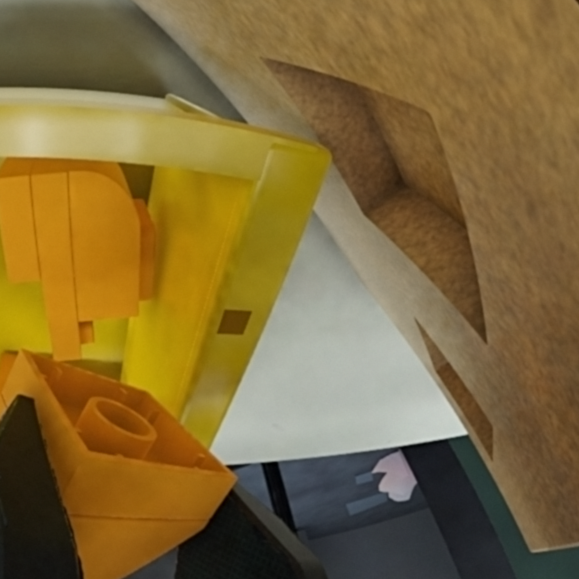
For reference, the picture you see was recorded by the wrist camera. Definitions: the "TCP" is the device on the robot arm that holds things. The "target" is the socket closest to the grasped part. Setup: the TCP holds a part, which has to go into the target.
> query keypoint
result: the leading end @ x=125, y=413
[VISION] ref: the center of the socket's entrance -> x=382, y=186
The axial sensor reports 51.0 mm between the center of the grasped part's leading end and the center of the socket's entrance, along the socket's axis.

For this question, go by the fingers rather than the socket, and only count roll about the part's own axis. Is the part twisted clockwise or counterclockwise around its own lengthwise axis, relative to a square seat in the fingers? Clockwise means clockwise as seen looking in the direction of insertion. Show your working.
Across its leading end, its midline runs from x=44, y=390 to x=187, y=429
Square in the fingers, that would run from x=41, y=382 to x=194, y=436
So it's rolled about 9° clockwise
Final answer: clockwise

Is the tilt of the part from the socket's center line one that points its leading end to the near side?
no

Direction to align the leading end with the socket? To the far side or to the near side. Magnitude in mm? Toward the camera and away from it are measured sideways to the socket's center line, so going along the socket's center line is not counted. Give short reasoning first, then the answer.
Leading end at x=125, y=413, socket at x=382, y=186
Gap along the axis ≈ 51.0 mm
Pushed straight in, it lands at x=398, y=209
Its miss has a component of 1.4 px to the far side
Scale that way ≈ 1.81 px/mm
Offset = 1.4 / 1.81 = 0.8 mm
Final answer: 0.8 mm to the near side

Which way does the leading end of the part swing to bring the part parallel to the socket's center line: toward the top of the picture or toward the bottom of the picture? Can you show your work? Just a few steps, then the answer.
Leading end at x=125, y=413
20 mm back along its center line: x=74, y=503
If it were straight, that would be at x=56, y=463
The difference has a component of 41.7 px toward the bottom of the picture
At about 5.41 px/mm, that's 41.7 / 5.41 = 7.7 mm
Its rear end leans asin(7.7 / 20) = 23° that way, so its leading end points toward the top of the picture
Final answer: down

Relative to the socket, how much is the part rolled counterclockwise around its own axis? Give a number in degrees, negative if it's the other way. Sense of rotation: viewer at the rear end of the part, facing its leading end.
-7

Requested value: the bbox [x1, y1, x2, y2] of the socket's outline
[257, 55, 487, 346]

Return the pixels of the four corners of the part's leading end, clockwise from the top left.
x=20, y=346, x=148, y=390, x=239, y=478, x=83, y=455

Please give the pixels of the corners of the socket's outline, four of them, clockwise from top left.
x=257, y=55, x=429, y=111, x=487, y=346, x=363, y=215

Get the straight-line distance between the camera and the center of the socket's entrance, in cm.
5.6 cm

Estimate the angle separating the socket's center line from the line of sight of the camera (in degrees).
75
